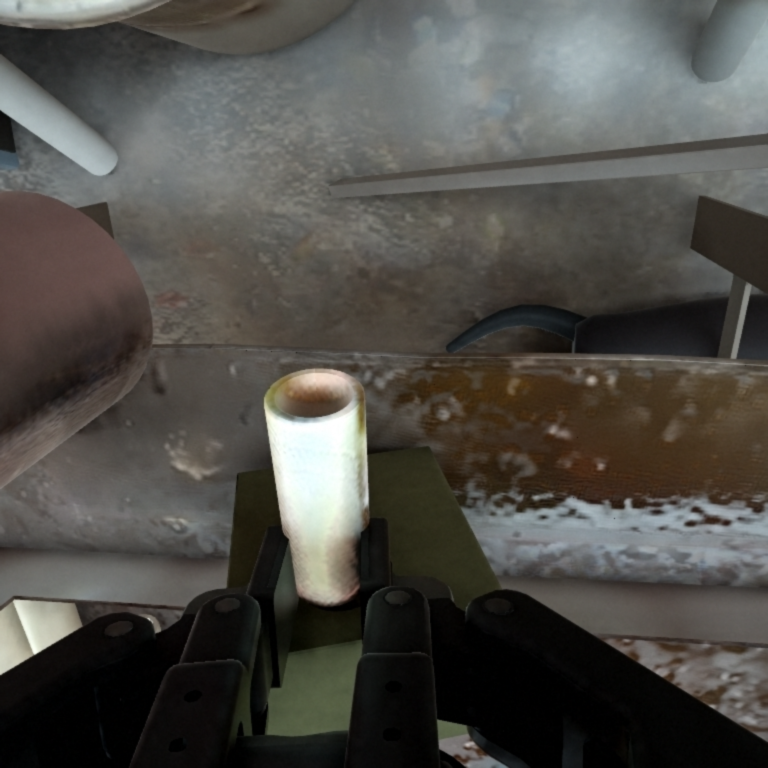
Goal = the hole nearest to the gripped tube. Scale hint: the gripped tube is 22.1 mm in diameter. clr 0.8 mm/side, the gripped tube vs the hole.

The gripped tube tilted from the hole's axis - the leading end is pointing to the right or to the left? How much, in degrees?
1° left
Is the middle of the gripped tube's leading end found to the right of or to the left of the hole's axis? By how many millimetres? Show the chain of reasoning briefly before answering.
Leading end at x=330, y=573, hole at x=342, y=580
Gap along the axis ≈ 3.0 mm
Pushed straight in, it lands at x=331, y=582
Its miss has a component of 10.5 px to the left
Scale that way ≈ 3.65 px/mm
Offset = 10.5 / 3.65 = 2.9 mm
=> 2.9 mm left
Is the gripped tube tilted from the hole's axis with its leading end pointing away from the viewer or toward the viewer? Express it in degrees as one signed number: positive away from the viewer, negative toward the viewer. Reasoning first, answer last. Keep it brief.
If it were straight, the gripped tube would be seen about 51° from end-on
It's seen about 40° from end-on
Its back end leans 51 - 40 = 11° toward the viewer, so its leading end points away from the viewer
=> +11
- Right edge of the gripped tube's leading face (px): x=370, y=567
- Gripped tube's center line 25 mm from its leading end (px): x=324, y=507
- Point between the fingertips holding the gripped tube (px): x=329, y=556
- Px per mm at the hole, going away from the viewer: 2.4
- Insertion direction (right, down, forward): [0.06, 0.92, 0.39]
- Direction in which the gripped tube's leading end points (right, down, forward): [0.01, 0.83, 0.55]
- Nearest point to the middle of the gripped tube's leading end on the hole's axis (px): x=341, y=571
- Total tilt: 11°
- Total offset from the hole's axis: 2.9 mm
